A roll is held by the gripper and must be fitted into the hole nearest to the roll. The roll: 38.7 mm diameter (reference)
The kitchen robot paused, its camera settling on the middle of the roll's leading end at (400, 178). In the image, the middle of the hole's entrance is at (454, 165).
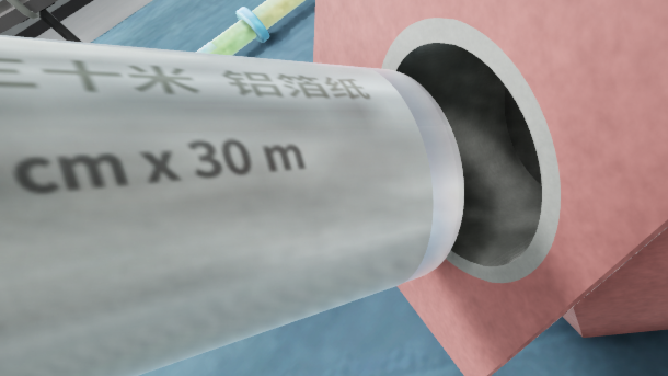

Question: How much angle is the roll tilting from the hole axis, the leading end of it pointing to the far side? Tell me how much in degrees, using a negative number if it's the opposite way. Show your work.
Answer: If it were straight, the roll would be seen about 61° from end-on
It's seen about 54° from end-on
Its back end leans 61 - 54 = 7° to the near side, so its leading end points to the far side
So: +7
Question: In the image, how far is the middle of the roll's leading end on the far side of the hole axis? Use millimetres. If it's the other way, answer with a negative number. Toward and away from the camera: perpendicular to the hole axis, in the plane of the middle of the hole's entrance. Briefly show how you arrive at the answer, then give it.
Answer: Leading end at (400, 178), hole at (454, 165)
Gap along the axis ≈ 6.7 mm
Pushed straight in, it lands at (427, 167)
Its miss has a component of 25.5 px to the far side
Scale that way ≈ 2.93 px/mm
Offset = 25.5 / 2.93 = 8.7 mm
So: +8.7
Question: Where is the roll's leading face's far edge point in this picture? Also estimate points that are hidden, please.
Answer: (352, 195)
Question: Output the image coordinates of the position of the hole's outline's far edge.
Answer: (402, 184)
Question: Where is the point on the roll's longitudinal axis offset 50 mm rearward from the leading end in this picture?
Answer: (25, 226)
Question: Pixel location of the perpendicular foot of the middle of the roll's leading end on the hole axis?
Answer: (426, 176)
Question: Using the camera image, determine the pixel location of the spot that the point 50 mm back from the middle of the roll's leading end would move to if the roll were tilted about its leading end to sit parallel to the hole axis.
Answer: (66, 306)
